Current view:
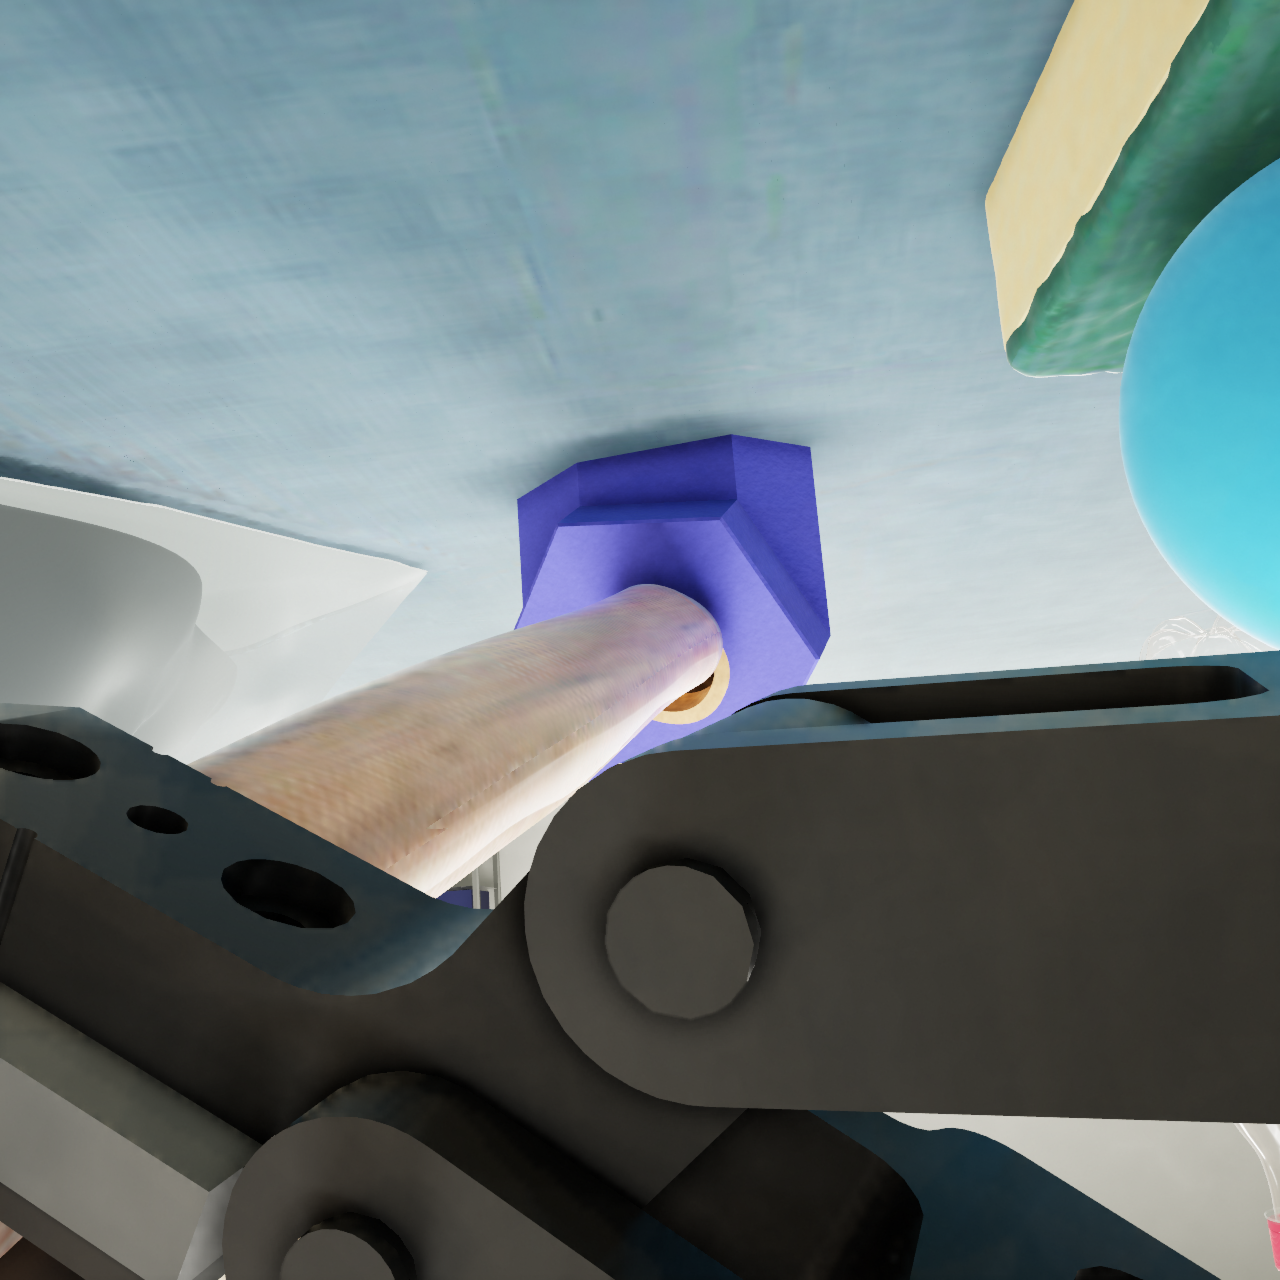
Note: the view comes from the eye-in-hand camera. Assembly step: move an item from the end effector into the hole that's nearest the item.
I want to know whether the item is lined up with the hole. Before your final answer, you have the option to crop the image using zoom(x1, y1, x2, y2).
zoom(430, 430, 910, 910)
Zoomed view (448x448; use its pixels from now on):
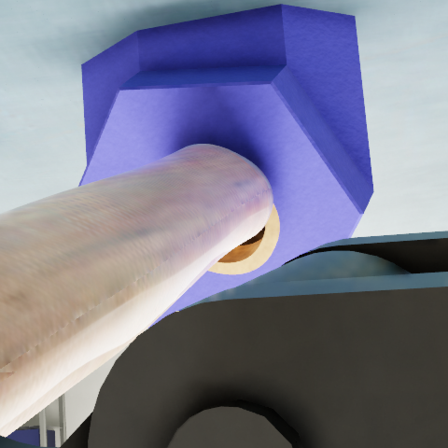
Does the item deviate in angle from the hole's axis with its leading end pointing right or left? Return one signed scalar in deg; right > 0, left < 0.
-4
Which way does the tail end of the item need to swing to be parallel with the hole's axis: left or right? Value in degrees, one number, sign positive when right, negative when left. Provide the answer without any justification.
-4
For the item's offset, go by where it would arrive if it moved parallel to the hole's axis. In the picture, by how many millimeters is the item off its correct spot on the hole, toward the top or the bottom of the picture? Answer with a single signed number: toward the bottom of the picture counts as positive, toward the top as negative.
-7.2 mm
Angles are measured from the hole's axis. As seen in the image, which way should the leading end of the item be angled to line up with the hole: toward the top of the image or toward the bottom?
top
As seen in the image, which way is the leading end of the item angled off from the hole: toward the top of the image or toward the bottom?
bottom
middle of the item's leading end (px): [218, 192]
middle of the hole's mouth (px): [208, 215]
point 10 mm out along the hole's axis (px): [196, 230]
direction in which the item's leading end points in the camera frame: [0.21, -0.11, 0.97]
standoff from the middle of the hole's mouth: 2.3 mm
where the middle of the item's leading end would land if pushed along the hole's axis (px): [220, 189]
